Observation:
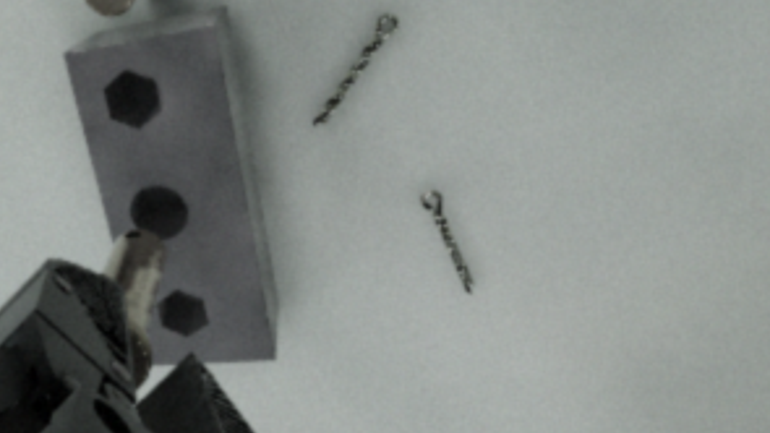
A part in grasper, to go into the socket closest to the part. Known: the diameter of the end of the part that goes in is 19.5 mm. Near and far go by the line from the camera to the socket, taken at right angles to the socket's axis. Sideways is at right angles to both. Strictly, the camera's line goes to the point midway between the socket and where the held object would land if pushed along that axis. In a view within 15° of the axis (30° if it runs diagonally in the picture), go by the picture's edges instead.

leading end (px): (140, 253)
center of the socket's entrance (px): (158, 213)
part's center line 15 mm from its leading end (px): (132, 273)
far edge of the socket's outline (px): (148, 236)
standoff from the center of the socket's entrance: 37.2 mm
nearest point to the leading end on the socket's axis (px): (139, 257)
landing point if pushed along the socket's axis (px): (159, 209)
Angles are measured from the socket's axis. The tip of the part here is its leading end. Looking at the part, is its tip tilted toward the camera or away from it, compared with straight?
away
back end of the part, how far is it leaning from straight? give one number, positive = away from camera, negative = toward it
-4°
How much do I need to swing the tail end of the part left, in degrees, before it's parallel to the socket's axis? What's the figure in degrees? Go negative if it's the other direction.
2
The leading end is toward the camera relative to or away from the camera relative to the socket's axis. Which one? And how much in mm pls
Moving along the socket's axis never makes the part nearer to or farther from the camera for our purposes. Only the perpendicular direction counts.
1.5 mm toward
